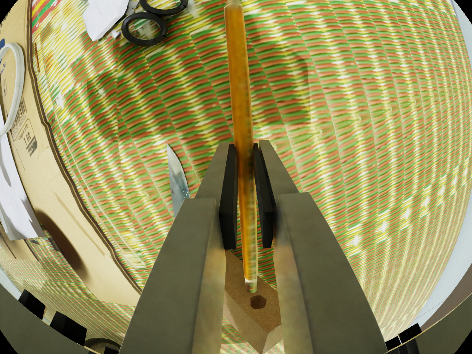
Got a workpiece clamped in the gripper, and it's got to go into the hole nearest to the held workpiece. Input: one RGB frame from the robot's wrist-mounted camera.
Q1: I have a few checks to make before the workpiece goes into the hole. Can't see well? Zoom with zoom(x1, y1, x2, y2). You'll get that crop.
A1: zoom(200, 240, 300, 340)
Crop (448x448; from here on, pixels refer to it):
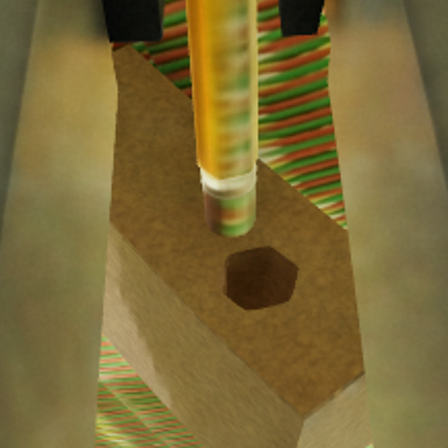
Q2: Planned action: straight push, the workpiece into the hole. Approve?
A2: No. Swing the workpiece's tail end 3° to the right, pivoting on its leading end. Move the workpiece 4.8 mm to the right and 5.8 mm further from the camera. Then slide it straight in.
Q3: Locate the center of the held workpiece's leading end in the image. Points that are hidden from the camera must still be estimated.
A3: (230, 222)
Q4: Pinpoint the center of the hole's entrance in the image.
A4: (258, 277)
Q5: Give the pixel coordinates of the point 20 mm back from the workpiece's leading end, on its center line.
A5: (226, 127)
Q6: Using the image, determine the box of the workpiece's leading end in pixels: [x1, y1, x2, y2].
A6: [206, 204, 255, 241]
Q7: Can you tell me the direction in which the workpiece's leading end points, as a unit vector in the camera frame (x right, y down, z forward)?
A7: [0.07, 0.94, 0.32]
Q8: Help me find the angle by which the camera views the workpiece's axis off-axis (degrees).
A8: 38
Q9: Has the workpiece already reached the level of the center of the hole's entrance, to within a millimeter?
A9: no
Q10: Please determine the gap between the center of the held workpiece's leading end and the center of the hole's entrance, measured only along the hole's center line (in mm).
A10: 23.3
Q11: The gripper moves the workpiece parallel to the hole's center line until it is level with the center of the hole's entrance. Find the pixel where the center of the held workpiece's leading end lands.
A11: (225, 305)
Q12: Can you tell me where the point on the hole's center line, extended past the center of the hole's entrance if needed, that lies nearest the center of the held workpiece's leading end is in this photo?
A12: (267, 193)
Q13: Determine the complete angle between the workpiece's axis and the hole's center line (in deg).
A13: 3
